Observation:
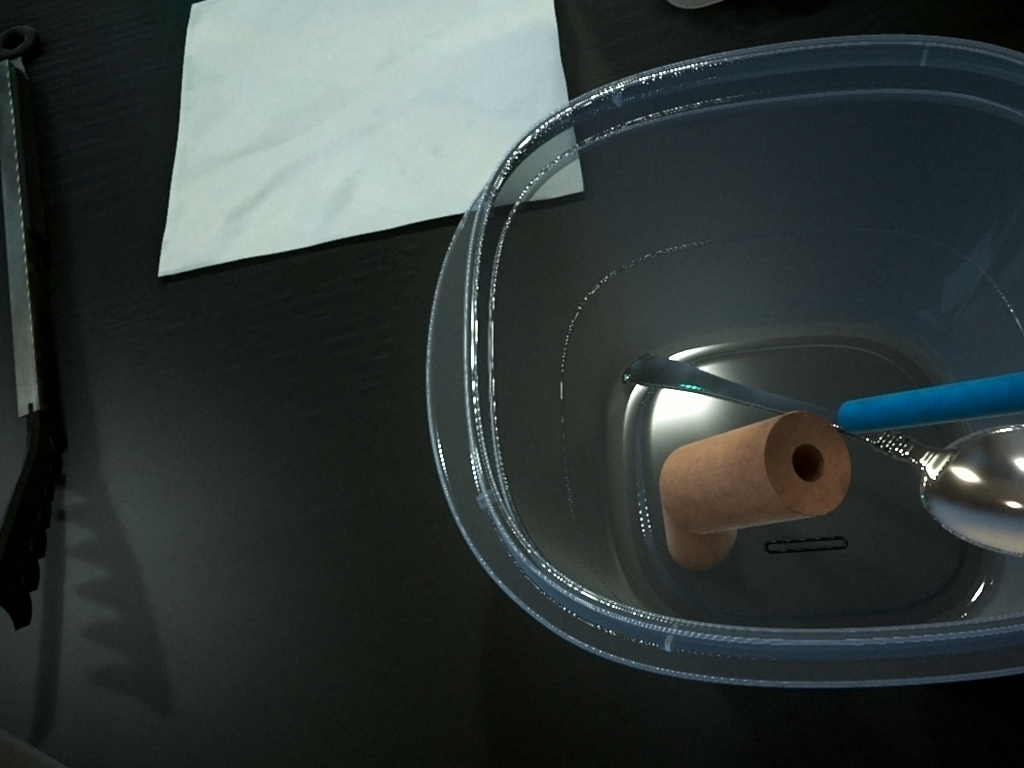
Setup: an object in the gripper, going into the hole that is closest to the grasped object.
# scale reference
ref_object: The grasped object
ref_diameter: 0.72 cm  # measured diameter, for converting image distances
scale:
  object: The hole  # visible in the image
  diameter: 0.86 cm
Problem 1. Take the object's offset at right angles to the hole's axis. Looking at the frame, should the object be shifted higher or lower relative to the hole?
Lower
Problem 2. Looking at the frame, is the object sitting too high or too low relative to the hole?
Too high
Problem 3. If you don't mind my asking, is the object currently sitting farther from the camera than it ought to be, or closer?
farther
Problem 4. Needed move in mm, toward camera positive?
7 mm
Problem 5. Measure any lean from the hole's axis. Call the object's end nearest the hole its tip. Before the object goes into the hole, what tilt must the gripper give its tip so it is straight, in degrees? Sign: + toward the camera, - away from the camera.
-2°
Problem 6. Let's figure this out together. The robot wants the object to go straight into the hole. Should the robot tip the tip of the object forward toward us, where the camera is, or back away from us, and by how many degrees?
Back away from us, 2 degrees.
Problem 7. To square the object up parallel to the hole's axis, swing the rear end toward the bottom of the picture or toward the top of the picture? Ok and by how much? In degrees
Up, 5 degrees
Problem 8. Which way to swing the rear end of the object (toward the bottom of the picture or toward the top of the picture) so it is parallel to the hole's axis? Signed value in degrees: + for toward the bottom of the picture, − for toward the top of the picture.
-5
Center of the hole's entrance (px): [808, 462]
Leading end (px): [848, 417]
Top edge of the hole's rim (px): [802, 443]
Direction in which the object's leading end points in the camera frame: [-0.41, 0.13, 0.90]
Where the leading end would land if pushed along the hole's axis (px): [824, 424]
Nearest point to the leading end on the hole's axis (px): [832, 457]
